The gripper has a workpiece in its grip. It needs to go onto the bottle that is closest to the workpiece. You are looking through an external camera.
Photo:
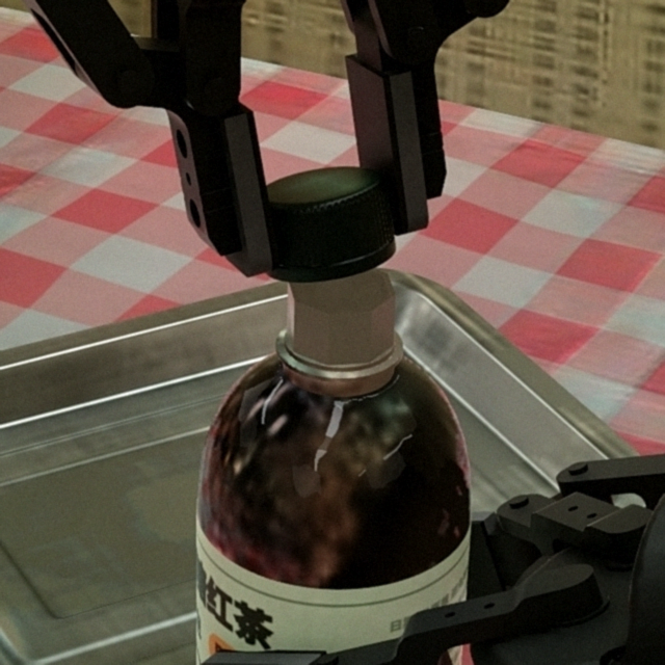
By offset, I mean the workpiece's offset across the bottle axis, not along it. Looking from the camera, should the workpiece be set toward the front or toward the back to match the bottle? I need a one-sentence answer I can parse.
It should be set toward the back.

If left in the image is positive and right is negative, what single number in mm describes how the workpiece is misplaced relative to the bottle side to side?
+3 mm

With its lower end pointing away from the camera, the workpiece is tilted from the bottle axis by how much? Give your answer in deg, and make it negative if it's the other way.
-11

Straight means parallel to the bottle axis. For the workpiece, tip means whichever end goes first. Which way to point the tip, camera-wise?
Away from the camera.

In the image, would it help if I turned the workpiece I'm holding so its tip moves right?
No
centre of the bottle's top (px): (341, 286)
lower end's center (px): (330, 259)
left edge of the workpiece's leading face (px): (264, 270)
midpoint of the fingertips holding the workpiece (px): (320, 214)
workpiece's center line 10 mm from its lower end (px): (322, 217)
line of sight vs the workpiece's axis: 72°
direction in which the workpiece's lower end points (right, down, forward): [0.16, 0.93, 0.33]
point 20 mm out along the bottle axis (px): (343, 207)
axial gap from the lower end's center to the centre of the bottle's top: 8 mm
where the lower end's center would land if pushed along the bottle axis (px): (329, 290)
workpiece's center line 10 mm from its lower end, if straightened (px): (331, 219)
